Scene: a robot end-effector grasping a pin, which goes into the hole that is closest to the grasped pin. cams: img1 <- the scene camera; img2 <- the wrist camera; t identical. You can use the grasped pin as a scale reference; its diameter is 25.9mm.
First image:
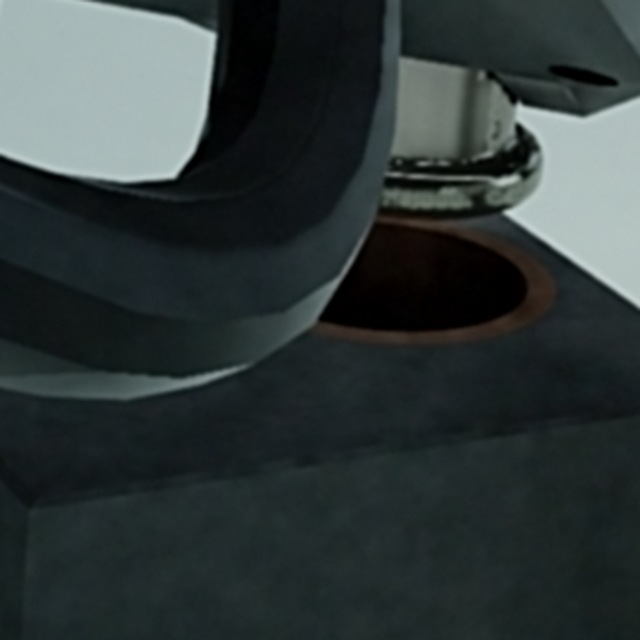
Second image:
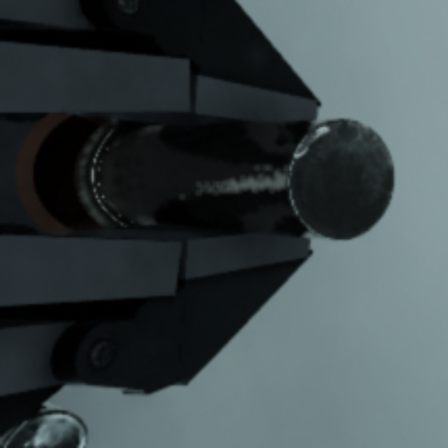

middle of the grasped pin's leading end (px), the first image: (402, 176)
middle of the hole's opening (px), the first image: (382, 274)
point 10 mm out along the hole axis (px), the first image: (391, 173)
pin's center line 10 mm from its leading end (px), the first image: (412, 74)
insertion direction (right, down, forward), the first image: [-0.13, 0.94, 0.31]
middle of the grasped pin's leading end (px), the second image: (146, 174)
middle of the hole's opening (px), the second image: (113, 171)
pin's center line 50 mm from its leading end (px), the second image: (291, 178)
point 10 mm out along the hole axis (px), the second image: (136, 171)
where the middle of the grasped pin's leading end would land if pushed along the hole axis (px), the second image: (125, 173)
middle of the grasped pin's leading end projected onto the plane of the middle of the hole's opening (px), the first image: (393, 267)
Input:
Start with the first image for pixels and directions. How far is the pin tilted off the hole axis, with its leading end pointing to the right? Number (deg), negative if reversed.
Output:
-0.2
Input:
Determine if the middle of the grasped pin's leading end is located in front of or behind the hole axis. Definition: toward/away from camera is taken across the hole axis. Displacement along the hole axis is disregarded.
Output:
behind
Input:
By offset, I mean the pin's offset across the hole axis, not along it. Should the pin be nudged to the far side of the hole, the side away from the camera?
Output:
No
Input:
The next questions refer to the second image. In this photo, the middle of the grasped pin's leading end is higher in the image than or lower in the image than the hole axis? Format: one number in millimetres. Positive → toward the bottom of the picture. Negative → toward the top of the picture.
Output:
0.4
